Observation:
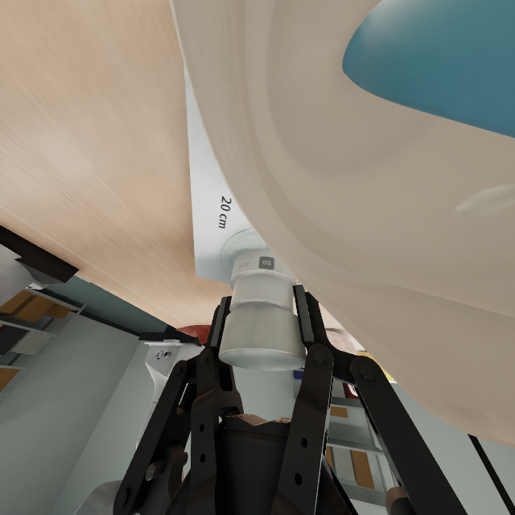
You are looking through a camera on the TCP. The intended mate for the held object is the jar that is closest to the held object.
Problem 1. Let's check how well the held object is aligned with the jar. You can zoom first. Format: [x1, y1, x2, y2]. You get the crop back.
[220, 280, 340, 400]
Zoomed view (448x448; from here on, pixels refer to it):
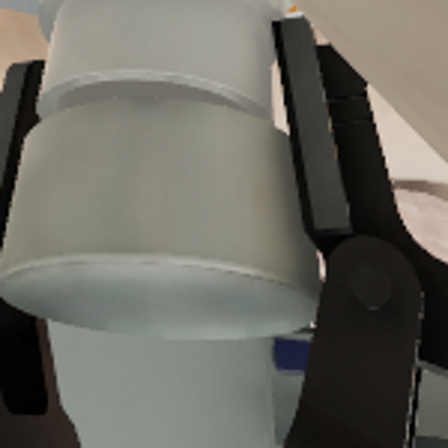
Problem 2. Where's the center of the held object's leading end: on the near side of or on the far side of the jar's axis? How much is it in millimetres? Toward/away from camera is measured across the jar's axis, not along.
Far side, 8 mm
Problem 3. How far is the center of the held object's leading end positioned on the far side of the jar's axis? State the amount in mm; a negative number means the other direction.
+8
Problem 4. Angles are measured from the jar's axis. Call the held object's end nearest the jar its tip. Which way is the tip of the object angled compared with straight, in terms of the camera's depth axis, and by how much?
Away from the camera, 4°
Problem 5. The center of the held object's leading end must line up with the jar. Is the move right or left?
Left
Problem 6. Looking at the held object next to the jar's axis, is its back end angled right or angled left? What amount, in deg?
Right, 2°
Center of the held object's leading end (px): x=162, y=164
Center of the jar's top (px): x=154, y=126
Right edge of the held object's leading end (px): x=302, y=174
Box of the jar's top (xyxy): [36, 71, 276, 166]
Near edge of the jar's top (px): x=156, y=72
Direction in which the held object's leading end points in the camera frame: [0.06, -0.71, 0.71]
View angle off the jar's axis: 69°
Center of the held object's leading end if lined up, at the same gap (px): x=152, y=149
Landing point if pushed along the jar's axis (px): x=163, y=142
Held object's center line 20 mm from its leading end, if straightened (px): x=154, y=287
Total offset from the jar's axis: 8 mm
